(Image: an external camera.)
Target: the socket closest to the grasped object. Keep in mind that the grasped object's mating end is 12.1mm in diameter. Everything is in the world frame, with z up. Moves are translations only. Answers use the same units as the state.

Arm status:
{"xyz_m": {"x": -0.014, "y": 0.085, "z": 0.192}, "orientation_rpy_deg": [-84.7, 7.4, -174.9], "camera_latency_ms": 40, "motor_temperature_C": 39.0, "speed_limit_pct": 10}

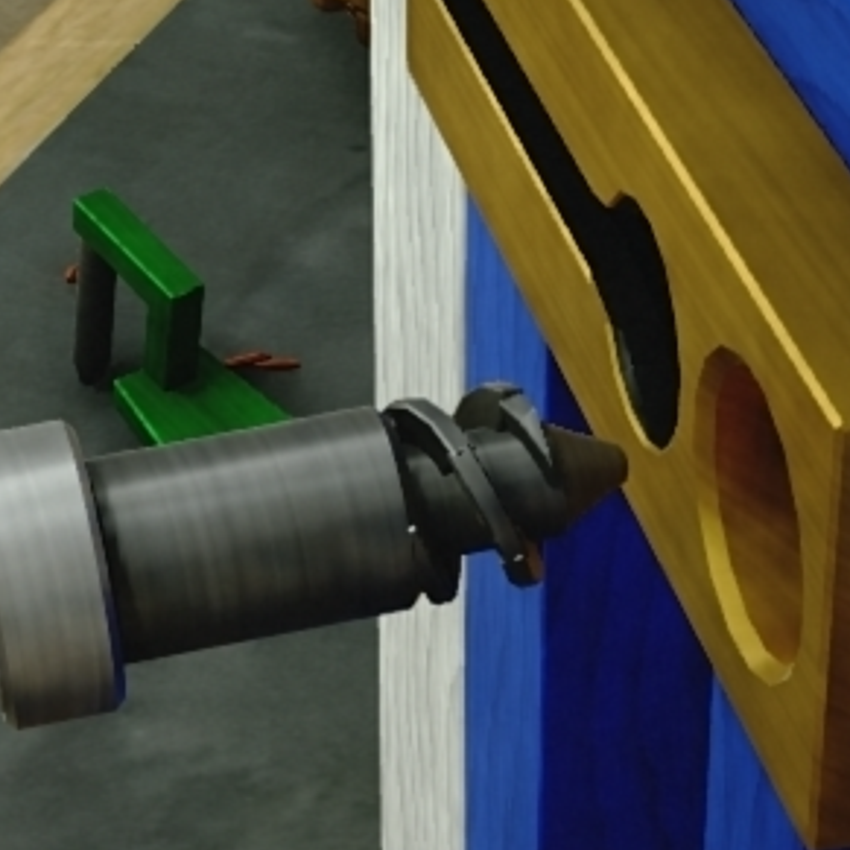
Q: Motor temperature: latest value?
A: 39.0 C
